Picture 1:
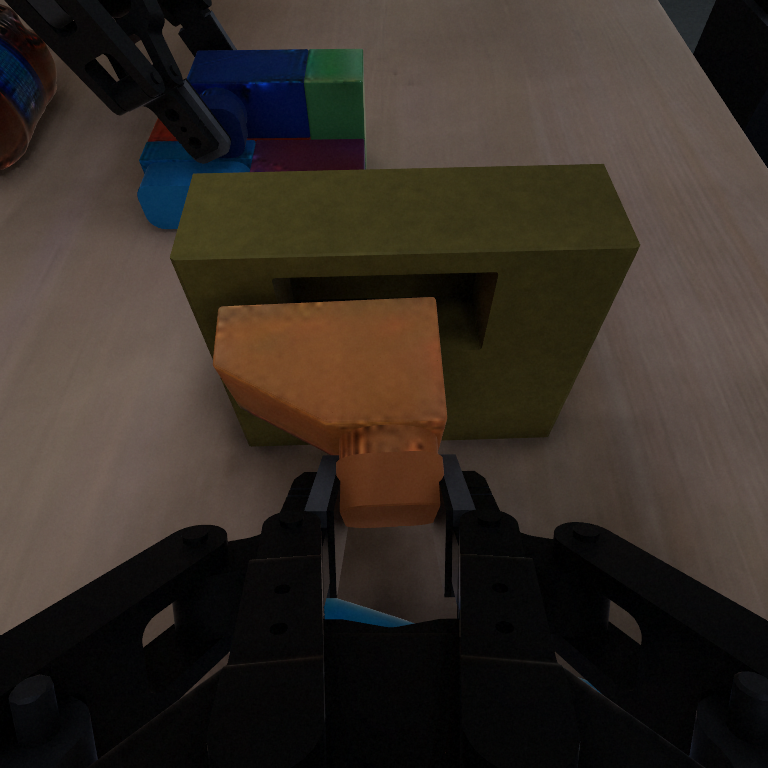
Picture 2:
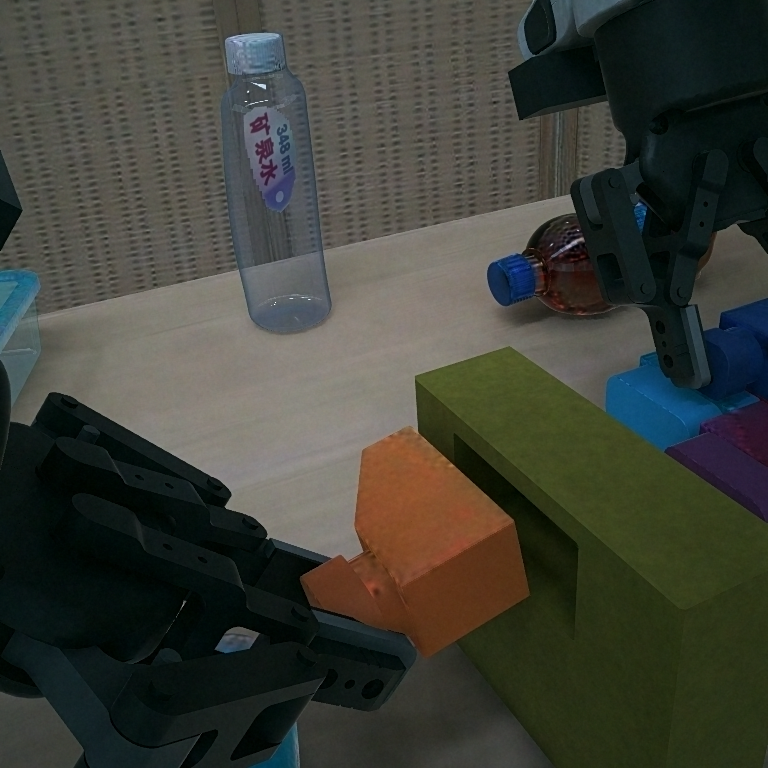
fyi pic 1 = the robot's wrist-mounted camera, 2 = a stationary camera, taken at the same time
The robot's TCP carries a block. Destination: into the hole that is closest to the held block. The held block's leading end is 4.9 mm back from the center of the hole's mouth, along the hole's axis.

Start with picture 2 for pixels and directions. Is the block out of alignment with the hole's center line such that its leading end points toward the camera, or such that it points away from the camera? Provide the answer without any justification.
Toward

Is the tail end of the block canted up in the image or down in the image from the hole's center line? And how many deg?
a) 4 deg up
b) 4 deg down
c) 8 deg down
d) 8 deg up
c

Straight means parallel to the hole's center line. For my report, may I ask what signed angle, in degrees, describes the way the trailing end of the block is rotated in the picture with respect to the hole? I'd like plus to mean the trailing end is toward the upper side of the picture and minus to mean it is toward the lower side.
-8°

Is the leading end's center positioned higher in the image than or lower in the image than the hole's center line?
Higher

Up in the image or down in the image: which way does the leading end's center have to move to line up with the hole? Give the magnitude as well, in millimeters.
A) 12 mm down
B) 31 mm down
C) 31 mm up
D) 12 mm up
A

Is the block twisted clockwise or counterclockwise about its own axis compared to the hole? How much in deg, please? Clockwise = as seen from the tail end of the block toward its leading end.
0 deg

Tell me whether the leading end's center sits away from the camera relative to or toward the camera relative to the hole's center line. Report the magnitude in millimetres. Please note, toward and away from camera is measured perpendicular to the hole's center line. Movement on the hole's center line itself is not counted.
Away, 12 mm

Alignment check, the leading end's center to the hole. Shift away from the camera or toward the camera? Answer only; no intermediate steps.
Toward
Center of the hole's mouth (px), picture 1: (385, 317)
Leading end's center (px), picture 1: (332, 328)
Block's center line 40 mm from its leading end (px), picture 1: (333, 455)
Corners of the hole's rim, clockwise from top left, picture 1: (271, 278), (499, 272), (481, 349), (289, 355)
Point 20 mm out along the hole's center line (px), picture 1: (388, 368)
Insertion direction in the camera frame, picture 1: [-0.03, -0.82, 0.58]
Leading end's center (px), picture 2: (467, 505)
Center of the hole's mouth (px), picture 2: (510, 530)
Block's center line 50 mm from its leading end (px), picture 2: (328, 584)
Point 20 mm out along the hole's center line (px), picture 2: (452, 553)
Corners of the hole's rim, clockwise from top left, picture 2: (453, 431), (578, 544), (574, 641), (456, 519)
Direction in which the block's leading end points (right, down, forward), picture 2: [0.86, -0.44, 0.27]
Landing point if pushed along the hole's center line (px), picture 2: (480, 500)
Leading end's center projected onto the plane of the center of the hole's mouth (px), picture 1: (332, 316)

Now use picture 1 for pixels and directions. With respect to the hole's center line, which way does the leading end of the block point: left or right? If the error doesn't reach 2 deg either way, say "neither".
neither

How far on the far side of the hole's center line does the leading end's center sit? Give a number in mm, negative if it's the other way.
0
